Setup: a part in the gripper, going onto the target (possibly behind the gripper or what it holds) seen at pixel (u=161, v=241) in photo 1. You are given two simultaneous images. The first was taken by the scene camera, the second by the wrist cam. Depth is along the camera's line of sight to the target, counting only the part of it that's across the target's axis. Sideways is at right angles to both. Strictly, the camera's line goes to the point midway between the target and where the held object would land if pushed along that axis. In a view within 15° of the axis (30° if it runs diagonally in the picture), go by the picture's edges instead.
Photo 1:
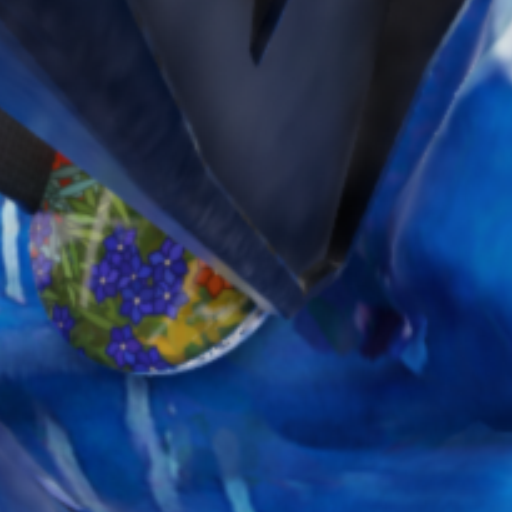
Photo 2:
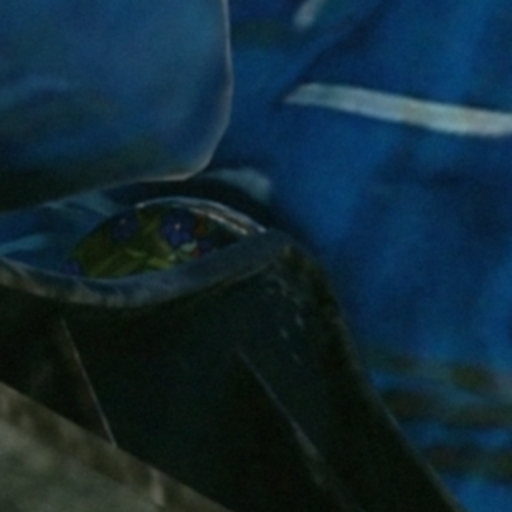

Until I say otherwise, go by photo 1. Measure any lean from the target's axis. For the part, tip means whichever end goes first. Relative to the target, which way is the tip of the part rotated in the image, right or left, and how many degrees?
Right, 14 degrees
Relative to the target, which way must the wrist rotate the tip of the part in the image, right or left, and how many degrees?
Left, 14 degrees
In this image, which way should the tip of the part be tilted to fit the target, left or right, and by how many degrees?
Left, 14 degrees
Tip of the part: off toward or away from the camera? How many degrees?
Away, 4°
